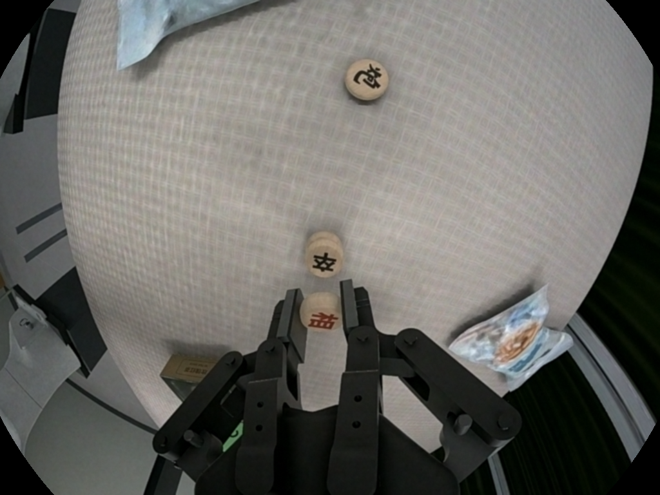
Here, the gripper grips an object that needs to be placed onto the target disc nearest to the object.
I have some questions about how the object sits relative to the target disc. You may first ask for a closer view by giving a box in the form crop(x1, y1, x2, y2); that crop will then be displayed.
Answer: crop(260, 220, 380, 340)
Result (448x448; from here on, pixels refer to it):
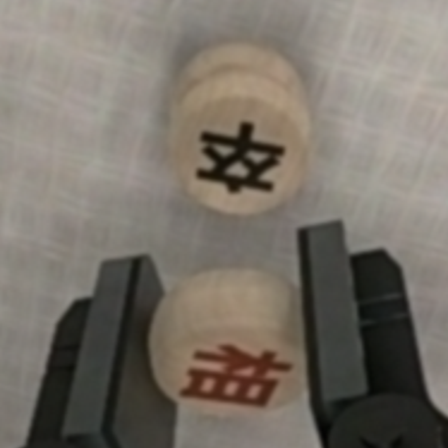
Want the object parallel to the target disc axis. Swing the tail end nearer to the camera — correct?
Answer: Yes
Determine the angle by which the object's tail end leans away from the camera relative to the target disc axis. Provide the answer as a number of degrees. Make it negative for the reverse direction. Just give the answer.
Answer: 11
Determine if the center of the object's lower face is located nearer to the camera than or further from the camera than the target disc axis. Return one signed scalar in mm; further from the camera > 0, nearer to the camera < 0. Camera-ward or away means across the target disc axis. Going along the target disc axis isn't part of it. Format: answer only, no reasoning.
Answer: 10.7
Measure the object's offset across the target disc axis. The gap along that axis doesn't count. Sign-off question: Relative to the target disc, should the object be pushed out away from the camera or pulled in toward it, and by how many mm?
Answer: In toward the camera, 10.7 mm
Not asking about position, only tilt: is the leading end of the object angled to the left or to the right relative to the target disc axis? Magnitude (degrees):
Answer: 5° left
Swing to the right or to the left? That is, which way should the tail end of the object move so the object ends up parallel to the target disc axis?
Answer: Left
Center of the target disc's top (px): [239, 158]
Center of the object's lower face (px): [234, 316]
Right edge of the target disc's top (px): [309, 164]
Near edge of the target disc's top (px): [244, 95]
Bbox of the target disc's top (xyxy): [169, 95, 309, 216]
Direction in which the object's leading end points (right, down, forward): [-0.04, -0.62, 0.79]
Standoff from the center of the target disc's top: 27.5 mm
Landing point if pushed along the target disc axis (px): [242, 212]
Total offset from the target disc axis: 10.8 mm
